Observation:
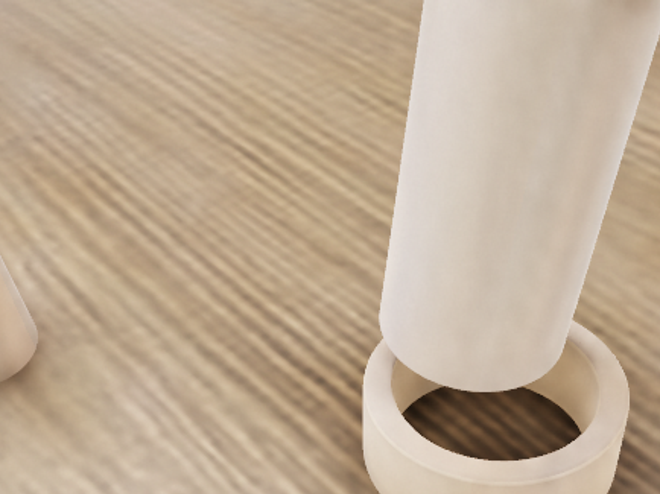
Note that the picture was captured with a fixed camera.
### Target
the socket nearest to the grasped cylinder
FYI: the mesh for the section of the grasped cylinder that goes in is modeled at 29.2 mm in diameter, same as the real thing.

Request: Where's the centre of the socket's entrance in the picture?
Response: [495, 383]
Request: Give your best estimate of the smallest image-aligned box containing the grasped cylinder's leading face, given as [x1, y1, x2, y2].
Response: [379, 264, 564, 393]
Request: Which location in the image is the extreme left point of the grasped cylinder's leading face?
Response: [379, 311]
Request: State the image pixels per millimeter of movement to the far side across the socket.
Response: 4.5
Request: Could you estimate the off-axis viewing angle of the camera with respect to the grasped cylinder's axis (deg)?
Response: 48°
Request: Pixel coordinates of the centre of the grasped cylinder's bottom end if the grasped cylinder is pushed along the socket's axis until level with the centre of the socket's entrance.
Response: [469, 343]
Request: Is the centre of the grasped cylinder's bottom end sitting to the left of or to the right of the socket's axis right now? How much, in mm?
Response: left, 5 mm
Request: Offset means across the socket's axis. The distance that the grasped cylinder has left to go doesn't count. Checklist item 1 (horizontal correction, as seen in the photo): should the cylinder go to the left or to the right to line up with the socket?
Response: Right
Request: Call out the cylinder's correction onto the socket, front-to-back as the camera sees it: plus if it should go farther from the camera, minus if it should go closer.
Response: -9 mm
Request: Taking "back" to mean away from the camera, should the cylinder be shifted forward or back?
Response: forward
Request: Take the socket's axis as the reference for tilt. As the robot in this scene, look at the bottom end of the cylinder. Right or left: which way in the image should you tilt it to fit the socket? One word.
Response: right
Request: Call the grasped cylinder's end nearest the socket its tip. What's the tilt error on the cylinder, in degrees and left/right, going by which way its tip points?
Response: 6° left
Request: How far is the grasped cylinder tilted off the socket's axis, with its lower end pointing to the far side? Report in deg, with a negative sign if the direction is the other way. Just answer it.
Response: 1
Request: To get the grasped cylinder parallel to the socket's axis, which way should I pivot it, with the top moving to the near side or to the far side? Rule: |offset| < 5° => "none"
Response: none
